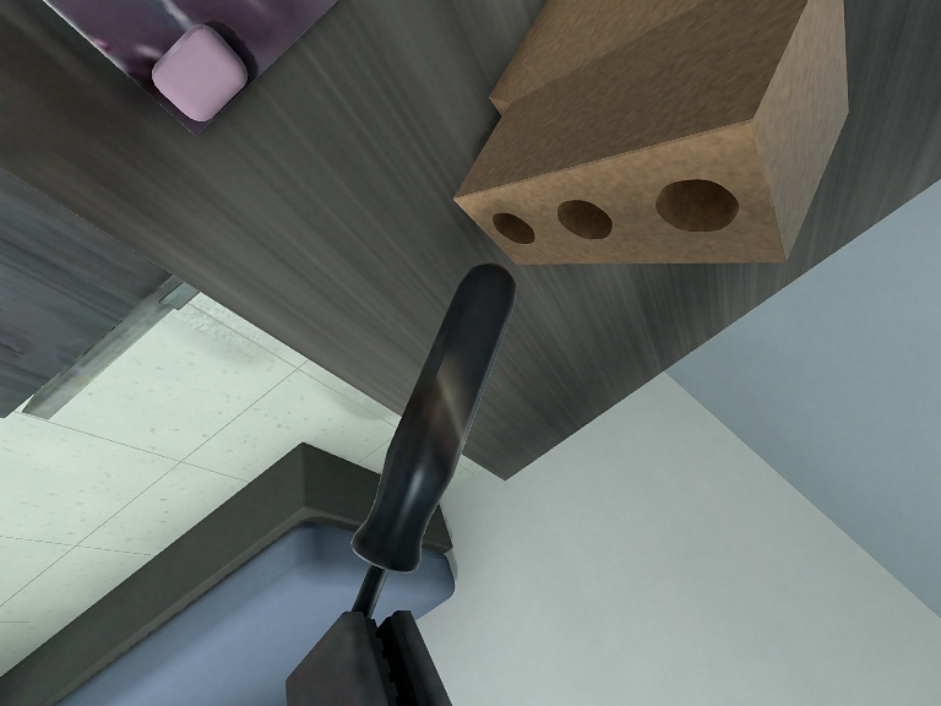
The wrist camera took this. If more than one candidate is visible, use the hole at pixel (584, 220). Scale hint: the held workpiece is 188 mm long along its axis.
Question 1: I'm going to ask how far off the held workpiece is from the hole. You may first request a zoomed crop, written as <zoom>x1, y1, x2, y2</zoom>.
<zoom>190, 30, 690, 530</zoom>
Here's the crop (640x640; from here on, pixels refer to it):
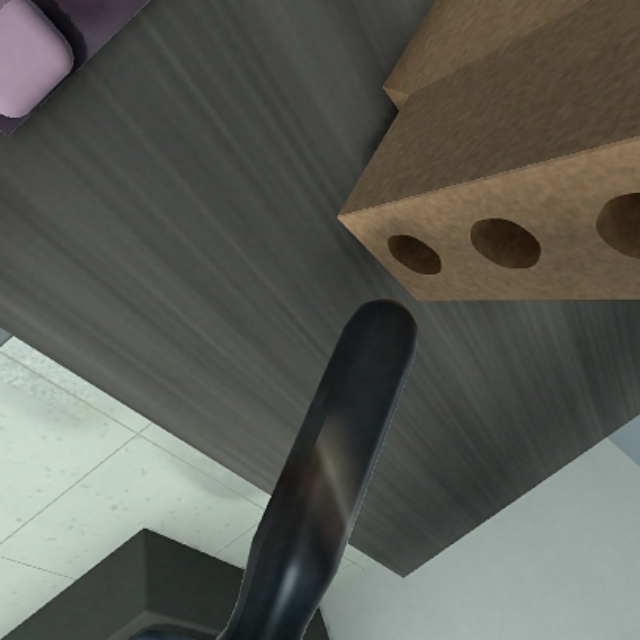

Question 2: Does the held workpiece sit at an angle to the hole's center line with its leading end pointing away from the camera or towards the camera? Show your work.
If it were straight, the held workpiece would be seen about 68° from end-on
It's seen about 59° from end-on
Its back end leans 68 - 59 = 9° towards the camera, so its leading end points away from the camera
Answer: away

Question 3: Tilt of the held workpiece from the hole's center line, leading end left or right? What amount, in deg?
left, 7 degrees

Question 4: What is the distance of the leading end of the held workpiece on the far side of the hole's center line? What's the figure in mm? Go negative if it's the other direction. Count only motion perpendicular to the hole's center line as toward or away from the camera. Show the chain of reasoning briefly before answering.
Leading end at x=393, y=306, hole at x=504, y=244
Gap along the axis ≈ 31.6 mm
Pushed straight in, it lands at x=449, y=205
Its miss has a component of 9.9 px towards the camera
Scale that way ≈ 2.32 px/mm
Offset = 9.9 / 2.32 = 4.3 mm
Answer: -4.3
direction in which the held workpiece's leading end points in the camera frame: [0.35, -0.89, 0.30]
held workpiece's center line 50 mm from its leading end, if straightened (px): x=295, y=483
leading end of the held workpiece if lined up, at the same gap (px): x=452, y=344
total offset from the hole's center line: 18.3 mm
